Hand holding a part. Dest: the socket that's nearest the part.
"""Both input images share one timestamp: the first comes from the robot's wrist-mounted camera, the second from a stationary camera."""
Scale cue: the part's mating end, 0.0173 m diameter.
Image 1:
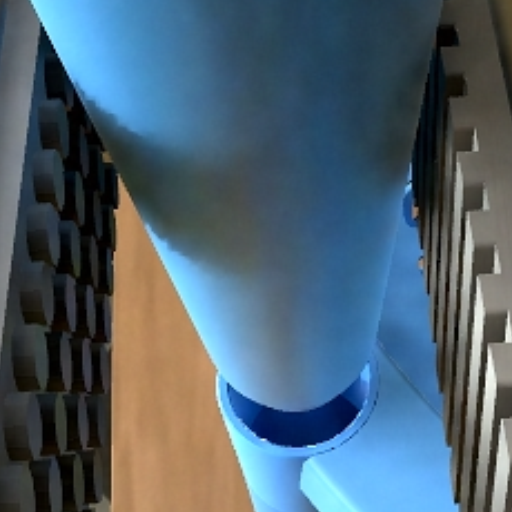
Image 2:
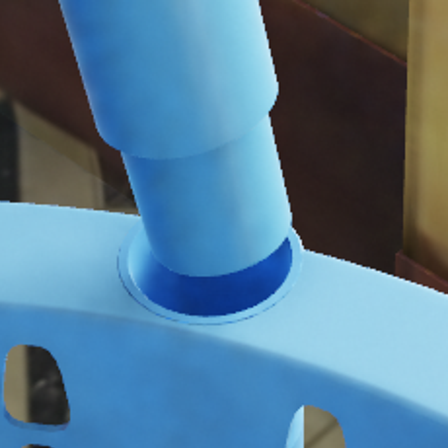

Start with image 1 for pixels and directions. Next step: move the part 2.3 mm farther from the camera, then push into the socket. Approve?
No. That move goes the wrong way. Swing the part's tail end 14 degrees farther from the camera, pivoting on its bottom. Shift the part 2.3 mm closer to the camera. Then guide it straight in.

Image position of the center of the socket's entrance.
[298, 380]

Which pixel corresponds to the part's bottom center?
[294, 349]

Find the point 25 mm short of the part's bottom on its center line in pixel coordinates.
[289, 312]

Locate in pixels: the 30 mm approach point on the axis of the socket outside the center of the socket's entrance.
[283, 284]

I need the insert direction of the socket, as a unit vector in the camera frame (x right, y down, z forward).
[0.03, 0.38, 0.92]

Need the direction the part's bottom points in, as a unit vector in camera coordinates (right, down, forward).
[-0.01, 0.16, 0.99]

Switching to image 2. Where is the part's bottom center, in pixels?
[221, 234]

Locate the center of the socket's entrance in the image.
[210, 257]

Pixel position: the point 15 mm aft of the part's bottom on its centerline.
[193, 130]

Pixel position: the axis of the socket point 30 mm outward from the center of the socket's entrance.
[199, 67]

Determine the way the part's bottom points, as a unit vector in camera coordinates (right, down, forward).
[0.17, 0.77, 0.61]

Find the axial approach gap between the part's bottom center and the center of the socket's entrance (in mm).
5.4

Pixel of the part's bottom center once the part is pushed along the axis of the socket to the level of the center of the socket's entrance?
[223, 266]

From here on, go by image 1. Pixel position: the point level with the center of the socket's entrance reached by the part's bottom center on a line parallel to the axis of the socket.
[296, 365]
